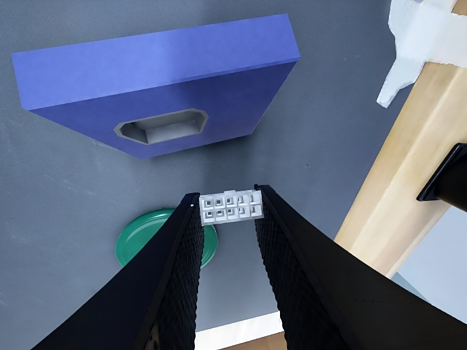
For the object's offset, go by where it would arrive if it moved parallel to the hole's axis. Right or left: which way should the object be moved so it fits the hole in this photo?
left

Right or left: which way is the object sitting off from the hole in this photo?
right

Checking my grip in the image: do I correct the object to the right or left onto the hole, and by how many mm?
Left, 17.9 mm

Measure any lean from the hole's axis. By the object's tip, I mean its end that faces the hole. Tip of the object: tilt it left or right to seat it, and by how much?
Left by 9°

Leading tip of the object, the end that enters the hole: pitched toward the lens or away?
Away

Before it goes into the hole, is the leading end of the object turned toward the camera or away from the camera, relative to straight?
away

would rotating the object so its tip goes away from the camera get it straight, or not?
no
